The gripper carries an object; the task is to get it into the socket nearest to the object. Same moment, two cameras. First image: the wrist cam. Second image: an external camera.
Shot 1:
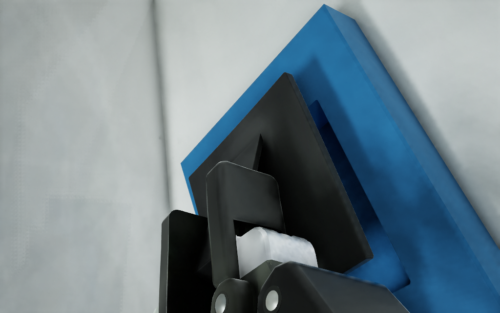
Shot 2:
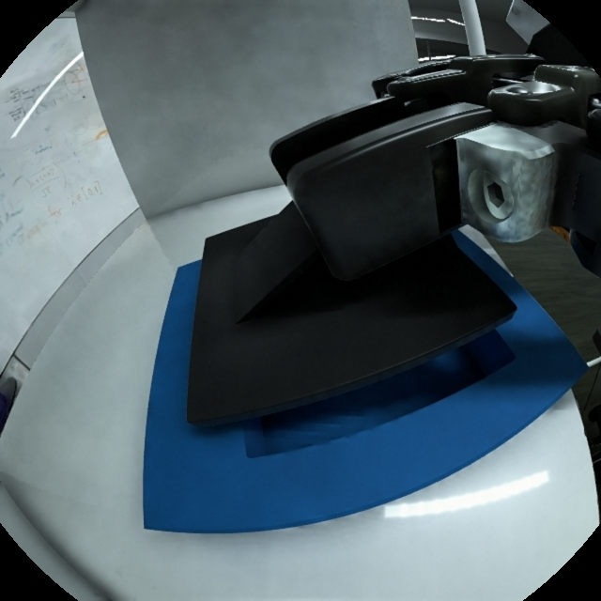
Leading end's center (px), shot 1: (266, 208)
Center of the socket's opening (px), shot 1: (291, 230)
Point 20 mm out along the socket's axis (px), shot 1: (250, 230)
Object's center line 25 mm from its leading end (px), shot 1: (206, 204)
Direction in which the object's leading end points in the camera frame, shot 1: [0.77, 0.13, 0.62]
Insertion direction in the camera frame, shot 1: [0.74, 0.10, 0.66]
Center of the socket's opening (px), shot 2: (354, 307)
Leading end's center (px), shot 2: (323, 271)
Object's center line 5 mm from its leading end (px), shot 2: (320, 256)
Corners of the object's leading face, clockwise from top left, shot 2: (210, 248), (383, 195), (511, 321), (198, 430)
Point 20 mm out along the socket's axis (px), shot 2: (350, 248)
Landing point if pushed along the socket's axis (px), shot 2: (328, 305)
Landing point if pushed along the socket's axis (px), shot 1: (291, 210)
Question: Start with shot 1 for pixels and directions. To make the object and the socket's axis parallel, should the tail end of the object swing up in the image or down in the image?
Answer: Down
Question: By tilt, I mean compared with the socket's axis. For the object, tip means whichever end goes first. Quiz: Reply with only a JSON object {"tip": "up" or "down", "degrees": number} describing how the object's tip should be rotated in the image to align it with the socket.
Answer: {"tip": "up", "degrees": 2}
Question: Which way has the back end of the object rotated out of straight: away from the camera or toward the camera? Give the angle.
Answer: Away from the camera, 3°
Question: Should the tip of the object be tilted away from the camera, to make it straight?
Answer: Yes
